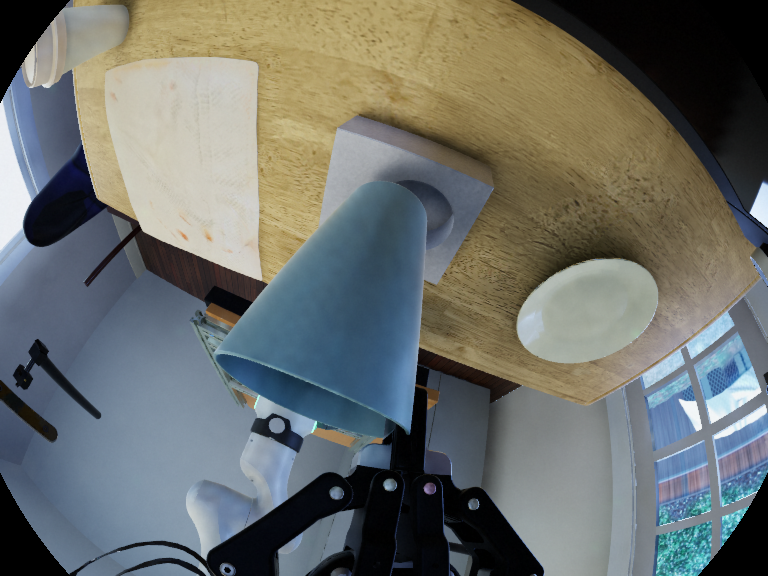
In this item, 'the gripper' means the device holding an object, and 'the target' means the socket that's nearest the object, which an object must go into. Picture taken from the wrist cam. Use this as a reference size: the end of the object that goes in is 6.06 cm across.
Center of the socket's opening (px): (412, 217)
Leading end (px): (387, 213)
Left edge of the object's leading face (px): (350, 200)
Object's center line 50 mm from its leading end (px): (363, 269)
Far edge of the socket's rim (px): (399, 247)
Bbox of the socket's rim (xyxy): [372, 180, 453, 250]
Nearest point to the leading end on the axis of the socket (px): (406, 235)
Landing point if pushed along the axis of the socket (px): (395, 197)
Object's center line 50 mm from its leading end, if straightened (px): (365, 261)
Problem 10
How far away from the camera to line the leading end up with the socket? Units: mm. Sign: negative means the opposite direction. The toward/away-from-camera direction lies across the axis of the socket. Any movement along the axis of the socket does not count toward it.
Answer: 11
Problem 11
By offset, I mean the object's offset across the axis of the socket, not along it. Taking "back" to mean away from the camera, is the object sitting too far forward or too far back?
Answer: too far forward
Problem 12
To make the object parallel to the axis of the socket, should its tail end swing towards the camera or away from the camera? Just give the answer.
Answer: Towards
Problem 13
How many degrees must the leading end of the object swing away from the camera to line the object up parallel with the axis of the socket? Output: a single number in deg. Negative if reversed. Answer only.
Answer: 8
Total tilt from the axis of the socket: 8°
